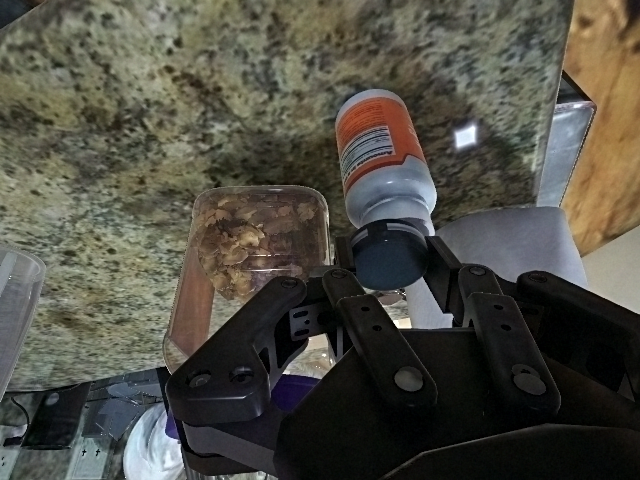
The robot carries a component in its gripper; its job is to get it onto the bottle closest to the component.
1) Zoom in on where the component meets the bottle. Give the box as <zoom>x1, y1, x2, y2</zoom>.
<zoom>290, 140, 470, 320</zoom>
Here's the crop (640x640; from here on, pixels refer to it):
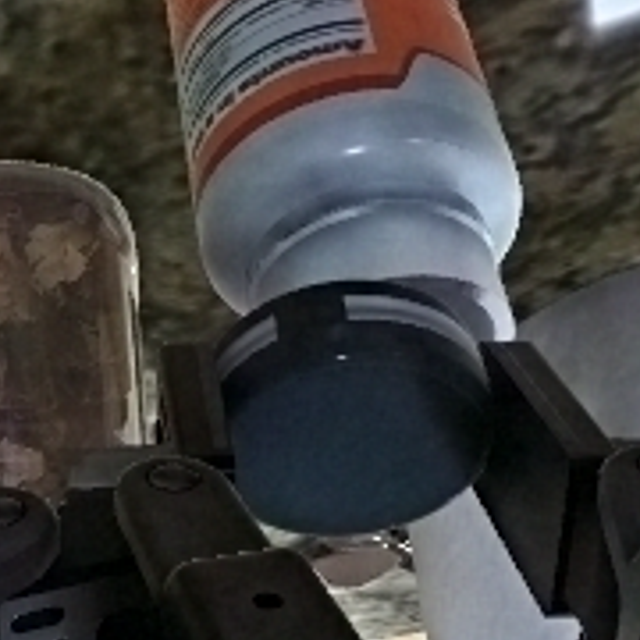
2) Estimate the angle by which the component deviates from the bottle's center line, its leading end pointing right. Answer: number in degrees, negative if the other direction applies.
0
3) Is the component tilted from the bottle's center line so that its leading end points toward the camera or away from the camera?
Away
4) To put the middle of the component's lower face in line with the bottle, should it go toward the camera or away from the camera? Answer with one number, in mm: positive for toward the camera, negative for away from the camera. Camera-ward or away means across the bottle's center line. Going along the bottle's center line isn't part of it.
-5
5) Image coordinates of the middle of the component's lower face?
(338, 380)
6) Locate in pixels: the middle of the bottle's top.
(387, 354)
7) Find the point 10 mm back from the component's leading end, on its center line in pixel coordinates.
(348, 433)
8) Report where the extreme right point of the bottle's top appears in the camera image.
(515, 327)
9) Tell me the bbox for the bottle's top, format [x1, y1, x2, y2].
[264, 275, 514, 423]
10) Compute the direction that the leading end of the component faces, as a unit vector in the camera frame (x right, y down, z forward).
[0.00, -0.70, 0.71]
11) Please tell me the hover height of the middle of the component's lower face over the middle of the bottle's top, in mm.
6 mm
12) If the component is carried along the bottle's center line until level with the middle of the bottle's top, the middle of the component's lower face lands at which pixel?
(331, 347)
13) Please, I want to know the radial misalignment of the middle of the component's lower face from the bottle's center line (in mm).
9 mm
